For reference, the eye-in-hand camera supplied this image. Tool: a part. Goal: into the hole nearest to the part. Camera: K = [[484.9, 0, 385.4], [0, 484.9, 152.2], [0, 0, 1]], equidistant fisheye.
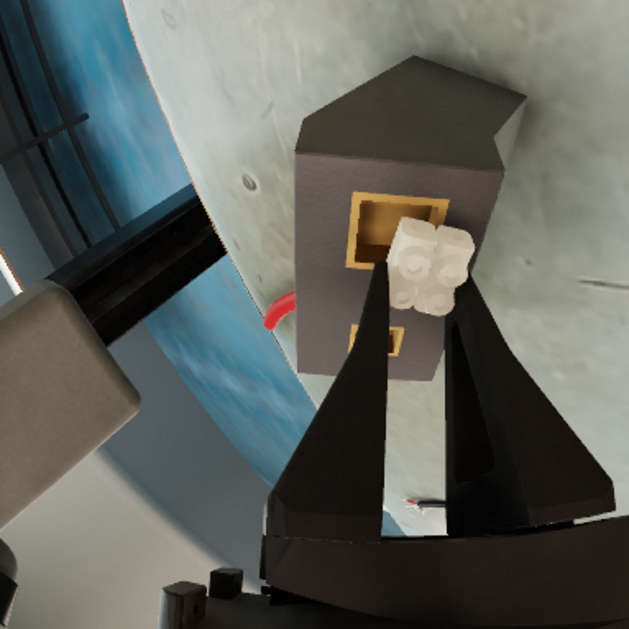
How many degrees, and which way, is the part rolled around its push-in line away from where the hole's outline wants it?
10° clockwise.

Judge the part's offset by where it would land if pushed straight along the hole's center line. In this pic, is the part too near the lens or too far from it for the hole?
Too far

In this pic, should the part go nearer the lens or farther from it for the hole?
Nearer

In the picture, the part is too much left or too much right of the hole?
Too much right

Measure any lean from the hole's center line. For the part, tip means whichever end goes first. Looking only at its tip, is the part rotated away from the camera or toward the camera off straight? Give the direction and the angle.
Away from the camera, 12°
